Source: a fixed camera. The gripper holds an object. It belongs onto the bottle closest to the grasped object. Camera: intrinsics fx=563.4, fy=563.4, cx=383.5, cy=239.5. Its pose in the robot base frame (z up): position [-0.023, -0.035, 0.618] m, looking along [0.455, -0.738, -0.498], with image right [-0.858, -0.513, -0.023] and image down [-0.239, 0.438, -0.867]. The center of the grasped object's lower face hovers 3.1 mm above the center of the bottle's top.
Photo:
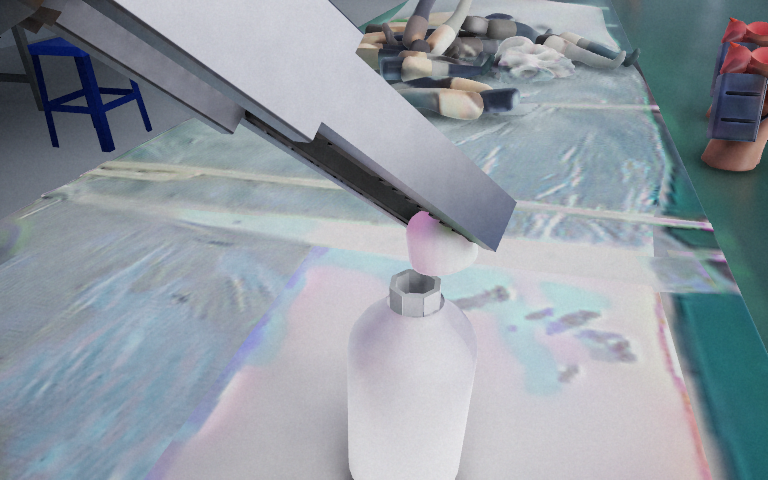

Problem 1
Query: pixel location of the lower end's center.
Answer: [443, 259]
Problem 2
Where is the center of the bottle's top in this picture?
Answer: [415, 283]
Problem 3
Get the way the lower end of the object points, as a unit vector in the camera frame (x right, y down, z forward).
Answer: [0.17, 0.83, 0.53]
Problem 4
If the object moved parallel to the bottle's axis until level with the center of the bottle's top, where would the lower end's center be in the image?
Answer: [443, 270]
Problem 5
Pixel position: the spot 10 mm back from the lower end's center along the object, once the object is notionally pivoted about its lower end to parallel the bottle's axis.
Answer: [445, 223]
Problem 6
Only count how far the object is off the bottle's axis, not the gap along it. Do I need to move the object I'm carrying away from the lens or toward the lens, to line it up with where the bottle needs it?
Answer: I need to move it toward the lens.
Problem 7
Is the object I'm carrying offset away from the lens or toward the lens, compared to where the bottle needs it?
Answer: It's offset away from the lens.
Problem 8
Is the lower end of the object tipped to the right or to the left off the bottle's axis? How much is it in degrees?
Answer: Right, 8.4°
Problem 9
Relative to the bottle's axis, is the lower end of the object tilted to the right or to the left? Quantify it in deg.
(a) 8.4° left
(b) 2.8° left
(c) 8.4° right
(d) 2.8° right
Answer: c
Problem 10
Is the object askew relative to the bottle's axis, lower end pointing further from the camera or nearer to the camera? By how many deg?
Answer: Further, 3.2°
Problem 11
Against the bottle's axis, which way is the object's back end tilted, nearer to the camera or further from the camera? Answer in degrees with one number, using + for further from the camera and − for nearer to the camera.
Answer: -3.2
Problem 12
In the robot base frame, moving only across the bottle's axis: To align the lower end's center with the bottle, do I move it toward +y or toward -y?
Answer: +y
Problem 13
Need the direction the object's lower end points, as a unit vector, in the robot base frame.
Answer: [-0.11, -0.11, -0.99]
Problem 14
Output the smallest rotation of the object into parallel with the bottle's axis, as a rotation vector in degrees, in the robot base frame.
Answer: [7, -6, 0]
